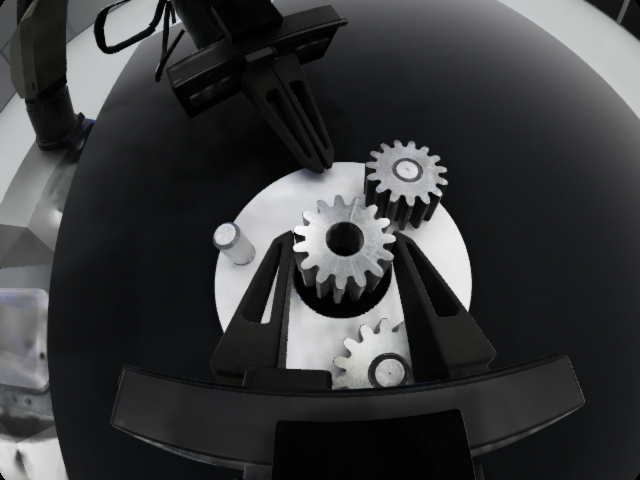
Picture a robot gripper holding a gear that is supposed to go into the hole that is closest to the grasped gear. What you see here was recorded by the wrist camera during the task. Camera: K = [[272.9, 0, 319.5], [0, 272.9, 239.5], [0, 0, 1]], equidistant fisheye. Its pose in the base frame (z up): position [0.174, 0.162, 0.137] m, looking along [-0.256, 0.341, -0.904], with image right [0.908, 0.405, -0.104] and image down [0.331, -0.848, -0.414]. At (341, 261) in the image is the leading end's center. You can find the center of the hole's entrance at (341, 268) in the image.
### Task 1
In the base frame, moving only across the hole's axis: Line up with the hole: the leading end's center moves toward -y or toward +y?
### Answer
-y

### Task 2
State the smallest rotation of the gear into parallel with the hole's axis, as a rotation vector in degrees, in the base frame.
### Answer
[2, -5, 0]

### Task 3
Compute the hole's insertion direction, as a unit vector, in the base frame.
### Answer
[0.00, 0.00, -1.00]

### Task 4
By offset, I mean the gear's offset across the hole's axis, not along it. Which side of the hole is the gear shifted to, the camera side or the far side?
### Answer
The far side, 2.5 mm.

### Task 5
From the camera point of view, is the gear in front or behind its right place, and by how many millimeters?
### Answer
Behind, 2.5 mm

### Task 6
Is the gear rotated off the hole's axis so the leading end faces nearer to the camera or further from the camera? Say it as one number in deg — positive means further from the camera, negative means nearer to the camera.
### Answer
0

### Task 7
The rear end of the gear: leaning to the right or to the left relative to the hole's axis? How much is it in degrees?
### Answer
right, 5 degrees

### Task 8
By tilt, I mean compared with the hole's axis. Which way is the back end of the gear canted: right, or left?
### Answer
It's canted right.
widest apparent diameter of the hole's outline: 99 px
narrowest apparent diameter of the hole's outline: 94 px
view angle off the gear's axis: 20 degrees
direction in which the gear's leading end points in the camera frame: [0.02, 0.42, 0.91]
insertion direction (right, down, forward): [0.10, 0.41, 0.90]
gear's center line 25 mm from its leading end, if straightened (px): (339, 239)
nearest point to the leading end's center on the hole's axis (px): (341, 265)
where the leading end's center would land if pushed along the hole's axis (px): (341, 263)
